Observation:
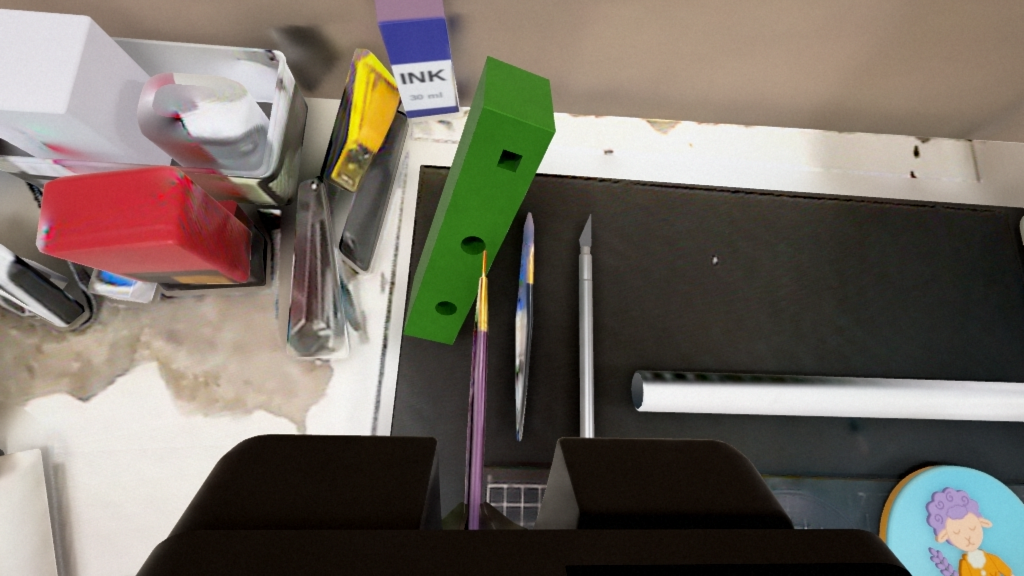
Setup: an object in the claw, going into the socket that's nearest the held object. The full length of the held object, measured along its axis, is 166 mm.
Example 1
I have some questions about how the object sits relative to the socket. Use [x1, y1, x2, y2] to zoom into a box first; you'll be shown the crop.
[440, 220, 540, 320]
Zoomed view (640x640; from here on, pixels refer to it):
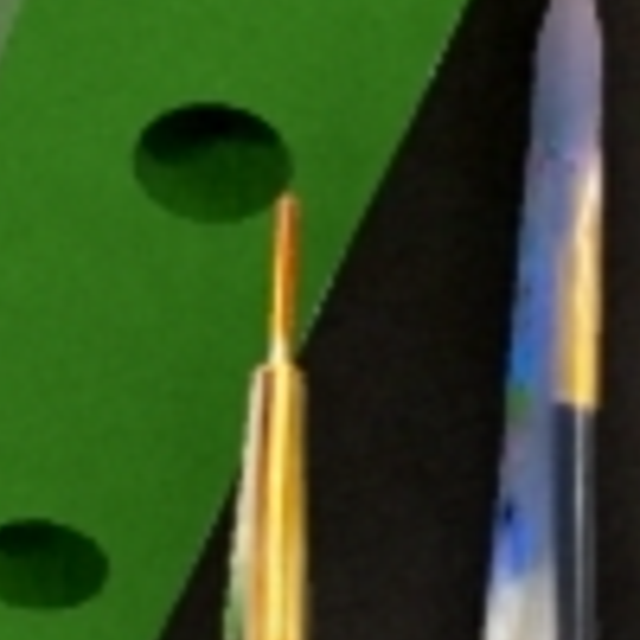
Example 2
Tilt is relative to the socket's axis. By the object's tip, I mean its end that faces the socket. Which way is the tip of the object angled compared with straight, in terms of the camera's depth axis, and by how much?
Toward the camera, 14°
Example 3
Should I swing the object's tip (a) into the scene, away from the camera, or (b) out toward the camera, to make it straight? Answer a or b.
a
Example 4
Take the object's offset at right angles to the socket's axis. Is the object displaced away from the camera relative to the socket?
No
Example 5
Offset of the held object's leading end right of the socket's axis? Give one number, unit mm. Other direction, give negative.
5.2
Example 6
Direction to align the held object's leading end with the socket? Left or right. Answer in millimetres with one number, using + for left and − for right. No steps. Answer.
5.2
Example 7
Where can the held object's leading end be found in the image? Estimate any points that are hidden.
[288, 201]
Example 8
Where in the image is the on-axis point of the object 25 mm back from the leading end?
[272, 541]
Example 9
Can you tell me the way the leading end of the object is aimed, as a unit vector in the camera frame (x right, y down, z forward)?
[0.01, -0.87, 0.49]
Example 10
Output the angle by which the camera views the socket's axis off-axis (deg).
42 deg
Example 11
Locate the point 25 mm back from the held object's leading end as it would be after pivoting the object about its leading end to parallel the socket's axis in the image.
[272, 484]
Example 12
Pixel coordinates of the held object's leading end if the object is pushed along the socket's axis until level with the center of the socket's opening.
[291, 135]
